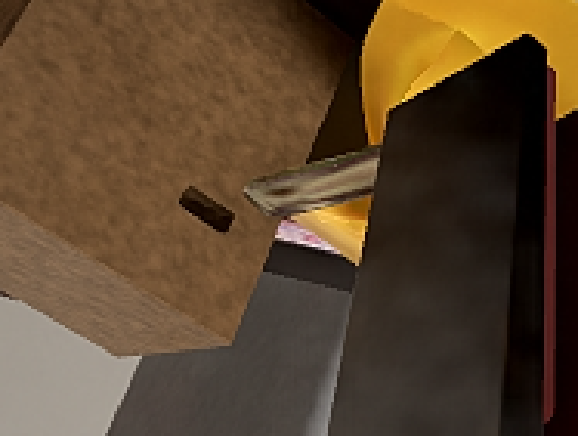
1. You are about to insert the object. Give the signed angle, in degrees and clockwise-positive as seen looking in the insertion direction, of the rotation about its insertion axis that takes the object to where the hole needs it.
-11.6°

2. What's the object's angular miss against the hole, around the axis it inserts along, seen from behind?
11.6 degrees clockwise

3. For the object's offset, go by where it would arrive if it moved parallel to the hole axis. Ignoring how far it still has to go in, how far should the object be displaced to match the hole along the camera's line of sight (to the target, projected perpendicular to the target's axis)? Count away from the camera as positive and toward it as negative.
-2 mm

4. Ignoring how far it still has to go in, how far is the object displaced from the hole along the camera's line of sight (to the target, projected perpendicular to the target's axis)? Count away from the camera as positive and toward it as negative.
+2 mm

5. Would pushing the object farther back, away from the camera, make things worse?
Yes

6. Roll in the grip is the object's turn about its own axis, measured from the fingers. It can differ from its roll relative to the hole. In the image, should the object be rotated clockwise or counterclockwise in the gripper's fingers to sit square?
counterclockwise
